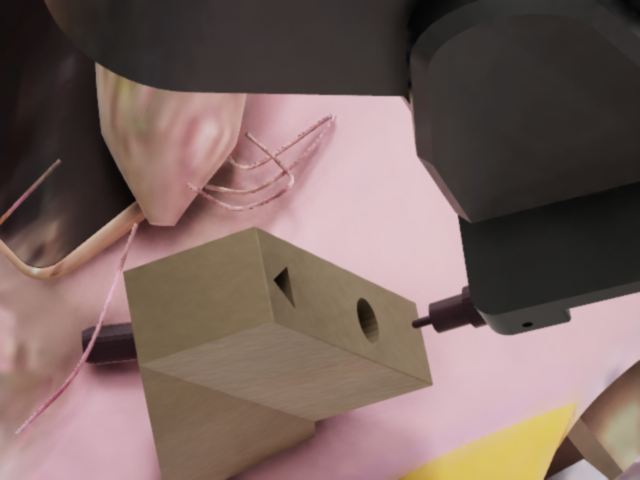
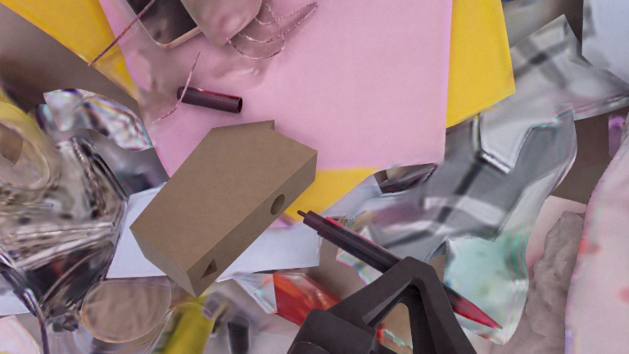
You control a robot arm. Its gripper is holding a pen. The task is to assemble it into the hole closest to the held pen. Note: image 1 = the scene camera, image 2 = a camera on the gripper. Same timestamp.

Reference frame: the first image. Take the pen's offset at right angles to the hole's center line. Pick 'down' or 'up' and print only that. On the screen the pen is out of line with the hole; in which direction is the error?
down
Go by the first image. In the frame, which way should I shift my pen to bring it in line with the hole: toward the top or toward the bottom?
top
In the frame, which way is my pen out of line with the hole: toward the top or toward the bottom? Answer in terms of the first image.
bottom
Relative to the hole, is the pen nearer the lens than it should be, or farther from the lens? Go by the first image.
Farther
